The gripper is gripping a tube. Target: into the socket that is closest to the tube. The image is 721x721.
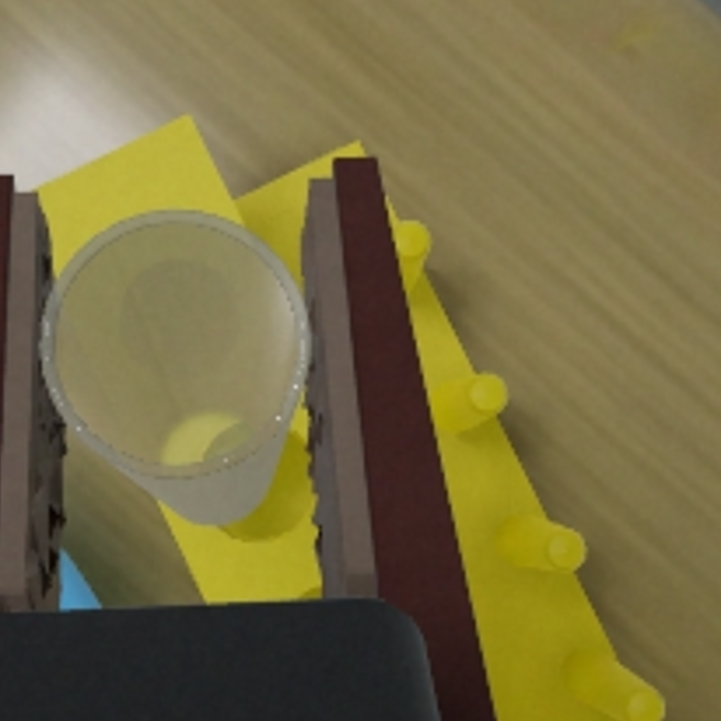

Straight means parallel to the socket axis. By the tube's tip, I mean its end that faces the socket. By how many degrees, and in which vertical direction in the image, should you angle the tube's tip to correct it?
2° up
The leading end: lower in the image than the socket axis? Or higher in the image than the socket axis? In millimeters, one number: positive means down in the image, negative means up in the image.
-2
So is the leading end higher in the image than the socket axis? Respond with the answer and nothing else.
yes
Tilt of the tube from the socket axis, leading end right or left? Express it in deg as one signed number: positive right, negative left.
-1
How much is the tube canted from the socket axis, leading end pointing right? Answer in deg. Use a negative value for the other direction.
-1
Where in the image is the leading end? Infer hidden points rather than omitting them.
[214, 469]
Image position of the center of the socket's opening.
[258, 481]
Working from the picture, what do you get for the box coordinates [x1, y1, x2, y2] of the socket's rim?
[196, 419, 320, 543]
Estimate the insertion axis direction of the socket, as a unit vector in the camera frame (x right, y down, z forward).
[0.05, 0.07, 1.00]
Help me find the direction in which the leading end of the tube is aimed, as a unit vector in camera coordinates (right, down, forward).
[0.04, 0.12, 0.99]
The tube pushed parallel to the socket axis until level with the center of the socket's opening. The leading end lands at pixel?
[216, 469]
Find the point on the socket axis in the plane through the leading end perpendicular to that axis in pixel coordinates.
[258, 481]
